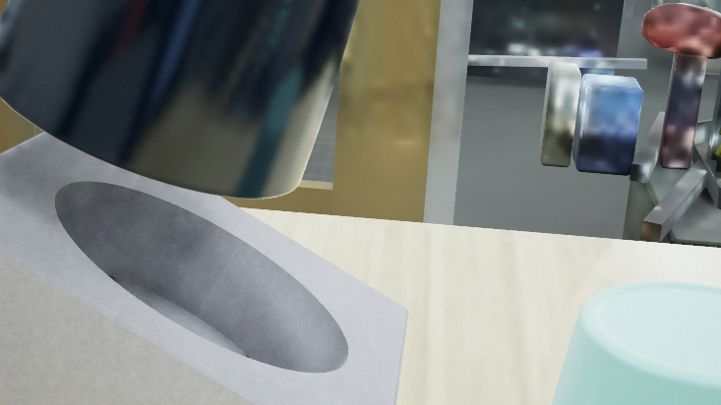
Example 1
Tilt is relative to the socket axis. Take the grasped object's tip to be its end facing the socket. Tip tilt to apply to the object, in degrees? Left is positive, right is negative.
+8°
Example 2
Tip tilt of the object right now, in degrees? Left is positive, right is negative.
-8°
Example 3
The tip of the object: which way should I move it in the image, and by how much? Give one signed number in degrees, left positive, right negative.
8°
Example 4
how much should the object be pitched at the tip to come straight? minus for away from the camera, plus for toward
+4°
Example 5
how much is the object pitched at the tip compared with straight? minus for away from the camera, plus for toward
-4°
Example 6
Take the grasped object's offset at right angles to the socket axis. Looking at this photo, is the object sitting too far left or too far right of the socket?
It's sitting too far left.
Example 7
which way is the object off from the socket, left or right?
left
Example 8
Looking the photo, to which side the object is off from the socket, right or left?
Left
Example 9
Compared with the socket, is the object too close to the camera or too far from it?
Too far
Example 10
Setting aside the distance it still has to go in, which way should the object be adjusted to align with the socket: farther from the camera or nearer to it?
Nearer
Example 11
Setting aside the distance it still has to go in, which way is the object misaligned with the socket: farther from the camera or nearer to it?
Farther
